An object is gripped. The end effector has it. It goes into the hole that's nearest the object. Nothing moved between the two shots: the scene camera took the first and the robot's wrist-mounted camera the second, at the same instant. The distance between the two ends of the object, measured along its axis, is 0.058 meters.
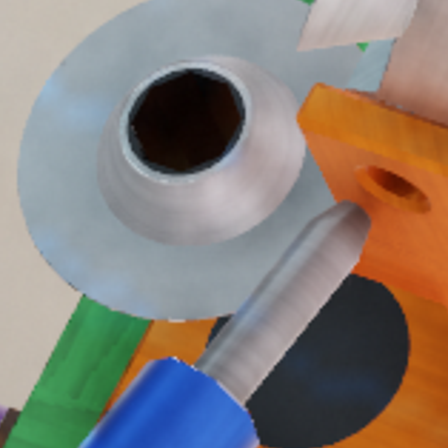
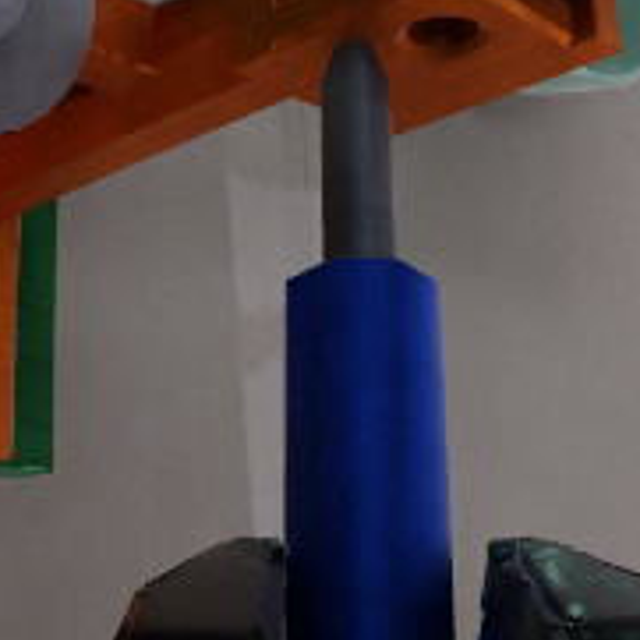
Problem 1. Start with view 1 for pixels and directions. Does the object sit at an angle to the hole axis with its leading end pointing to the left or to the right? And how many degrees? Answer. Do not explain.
11° right

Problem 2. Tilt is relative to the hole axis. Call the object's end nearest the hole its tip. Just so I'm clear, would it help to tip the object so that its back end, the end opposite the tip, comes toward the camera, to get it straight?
No

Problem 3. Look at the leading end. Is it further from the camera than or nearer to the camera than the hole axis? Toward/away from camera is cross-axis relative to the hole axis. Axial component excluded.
Further

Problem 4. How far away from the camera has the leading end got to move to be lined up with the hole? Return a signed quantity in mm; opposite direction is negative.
-7.7
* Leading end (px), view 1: [357, 211]
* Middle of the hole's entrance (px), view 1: [392, 188]
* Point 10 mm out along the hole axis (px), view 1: [347, 278]
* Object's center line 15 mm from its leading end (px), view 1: [264, 327]
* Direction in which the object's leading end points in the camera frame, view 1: [0.57, -0.73, 0.38]
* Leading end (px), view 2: [353, 50]
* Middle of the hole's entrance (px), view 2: [442, 37]
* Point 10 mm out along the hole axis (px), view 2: [449, 140]
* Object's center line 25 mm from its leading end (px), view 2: [360, 300]
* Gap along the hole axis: 0.9 mm
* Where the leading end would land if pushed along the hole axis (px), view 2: [353, 41]
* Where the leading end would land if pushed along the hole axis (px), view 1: [361, 202]
